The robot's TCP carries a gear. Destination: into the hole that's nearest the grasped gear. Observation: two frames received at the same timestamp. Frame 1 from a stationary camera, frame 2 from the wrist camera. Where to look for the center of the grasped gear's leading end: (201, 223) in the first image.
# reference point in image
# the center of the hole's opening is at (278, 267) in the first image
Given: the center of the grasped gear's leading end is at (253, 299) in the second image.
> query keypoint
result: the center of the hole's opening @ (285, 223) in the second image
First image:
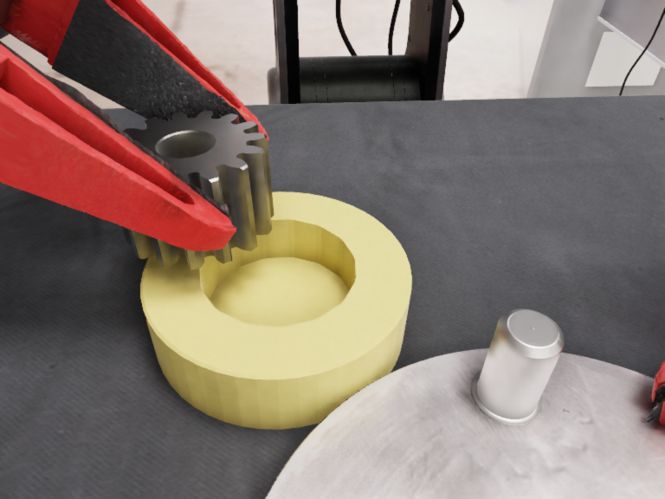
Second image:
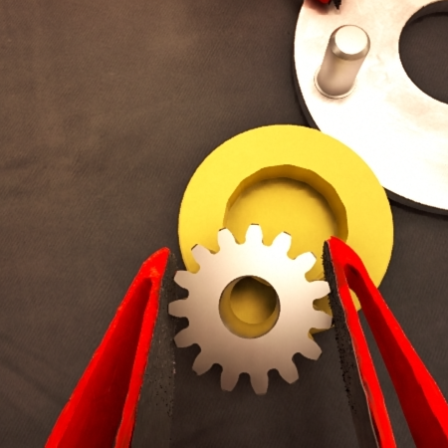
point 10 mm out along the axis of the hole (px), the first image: (277, 239)
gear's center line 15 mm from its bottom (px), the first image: (192, 179)
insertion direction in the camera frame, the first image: [-0.03, 0.76, 0.66]
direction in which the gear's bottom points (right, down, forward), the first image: [0.01, 0.79, 0.62]
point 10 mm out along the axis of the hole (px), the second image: (288, 218)
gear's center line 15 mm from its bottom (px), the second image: (251, 303)
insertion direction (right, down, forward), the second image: [0.02, 0.21, 0.98]
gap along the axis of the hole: 3.3 mm
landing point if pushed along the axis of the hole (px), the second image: (253, 299)
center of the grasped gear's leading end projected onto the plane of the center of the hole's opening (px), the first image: (203, 232)

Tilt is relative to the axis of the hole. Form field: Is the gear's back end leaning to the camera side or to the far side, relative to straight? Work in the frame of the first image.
The back end leans 3.2° to the far side.

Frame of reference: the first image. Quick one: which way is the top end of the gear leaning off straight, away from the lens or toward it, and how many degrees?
Away from the lens, 3.2°

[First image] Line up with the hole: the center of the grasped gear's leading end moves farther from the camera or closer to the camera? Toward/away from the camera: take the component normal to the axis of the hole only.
closer

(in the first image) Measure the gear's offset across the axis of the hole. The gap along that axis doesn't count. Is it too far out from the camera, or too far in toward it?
Too far out from the camera, 18.7 mm.

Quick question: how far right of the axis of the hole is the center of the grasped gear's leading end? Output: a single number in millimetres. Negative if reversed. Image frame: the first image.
-20.0

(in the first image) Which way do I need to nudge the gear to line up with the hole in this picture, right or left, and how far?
Right, 20.0 mm

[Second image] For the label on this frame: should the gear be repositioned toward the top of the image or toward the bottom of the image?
Top

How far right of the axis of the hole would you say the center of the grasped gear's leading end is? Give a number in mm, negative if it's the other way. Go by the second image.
-11.1

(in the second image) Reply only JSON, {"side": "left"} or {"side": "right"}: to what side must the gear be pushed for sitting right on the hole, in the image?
{"side": "right"}

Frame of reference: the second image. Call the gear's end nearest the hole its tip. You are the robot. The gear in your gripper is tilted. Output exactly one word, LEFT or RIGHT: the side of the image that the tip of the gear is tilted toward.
RIGHT

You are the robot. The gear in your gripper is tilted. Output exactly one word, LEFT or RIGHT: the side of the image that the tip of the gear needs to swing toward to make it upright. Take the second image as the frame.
LEFT
